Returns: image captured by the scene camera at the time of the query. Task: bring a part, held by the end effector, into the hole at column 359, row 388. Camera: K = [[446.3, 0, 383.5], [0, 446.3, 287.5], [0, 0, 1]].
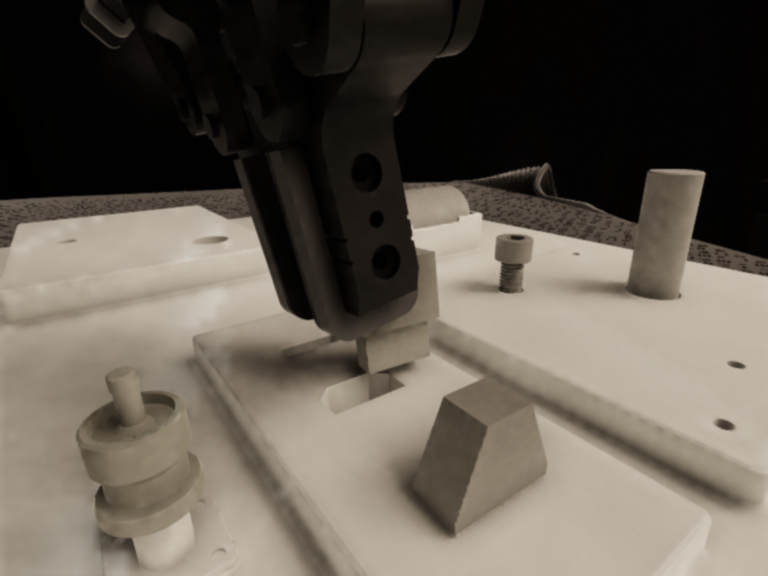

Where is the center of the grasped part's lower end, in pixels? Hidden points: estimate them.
(392, 359)
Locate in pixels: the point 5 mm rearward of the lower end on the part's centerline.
(390, 340)
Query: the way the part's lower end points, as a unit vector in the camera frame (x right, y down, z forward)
[0.10, 0.96, 0.26]
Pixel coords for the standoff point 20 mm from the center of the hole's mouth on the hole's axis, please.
(356, 308)
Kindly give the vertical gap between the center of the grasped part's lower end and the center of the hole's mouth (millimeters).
3 mm
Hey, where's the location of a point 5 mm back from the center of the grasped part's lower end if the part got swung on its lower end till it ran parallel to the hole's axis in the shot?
(392, 340)
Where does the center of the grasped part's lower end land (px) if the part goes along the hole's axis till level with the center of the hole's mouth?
(393, 370)
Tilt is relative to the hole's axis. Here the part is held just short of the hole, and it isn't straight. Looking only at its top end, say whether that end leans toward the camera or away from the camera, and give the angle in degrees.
Away from the camera, 5°
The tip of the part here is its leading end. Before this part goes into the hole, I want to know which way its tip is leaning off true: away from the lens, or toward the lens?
Toward the lens
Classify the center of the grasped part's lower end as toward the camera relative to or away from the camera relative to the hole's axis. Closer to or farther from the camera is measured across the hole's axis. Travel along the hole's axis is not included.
Away
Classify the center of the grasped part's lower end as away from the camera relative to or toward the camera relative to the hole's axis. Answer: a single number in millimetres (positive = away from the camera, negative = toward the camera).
8
